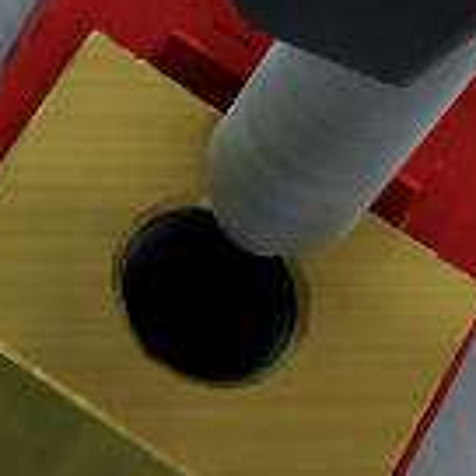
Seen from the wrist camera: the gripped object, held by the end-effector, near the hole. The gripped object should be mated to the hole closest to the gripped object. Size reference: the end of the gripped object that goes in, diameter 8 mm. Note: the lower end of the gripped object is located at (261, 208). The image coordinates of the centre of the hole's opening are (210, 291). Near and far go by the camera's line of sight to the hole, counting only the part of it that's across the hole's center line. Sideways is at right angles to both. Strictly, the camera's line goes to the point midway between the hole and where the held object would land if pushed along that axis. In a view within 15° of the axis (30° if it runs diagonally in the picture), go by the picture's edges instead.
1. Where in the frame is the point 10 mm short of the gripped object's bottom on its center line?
(326, 120)
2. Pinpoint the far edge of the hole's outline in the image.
(256, 228)
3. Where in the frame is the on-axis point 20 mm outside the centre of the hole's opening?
(348, 105)
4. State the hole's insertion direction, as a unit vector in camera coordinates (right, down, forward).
[-0.28, 0.55, 0.78]
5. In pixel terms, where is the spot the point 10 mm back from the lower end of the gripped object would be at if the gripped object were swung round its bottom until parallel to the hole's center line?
(330, 115)
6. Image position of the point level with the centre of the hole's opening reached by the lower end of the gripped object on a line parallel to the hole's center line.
(237, 240)
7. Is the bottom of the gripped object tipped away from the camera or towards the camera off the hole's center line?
Away
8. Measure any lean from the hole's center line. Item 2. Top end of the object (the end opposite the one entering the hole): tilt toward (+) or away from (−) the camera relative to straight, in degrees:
2°
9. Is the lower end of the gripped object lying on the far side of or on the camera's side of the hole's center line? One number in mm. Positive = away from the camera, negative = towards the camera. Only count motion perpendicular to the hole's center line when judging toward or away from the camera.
3.2
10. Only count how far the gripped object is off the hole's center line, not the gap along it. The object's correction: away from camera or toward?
Toward the camera.
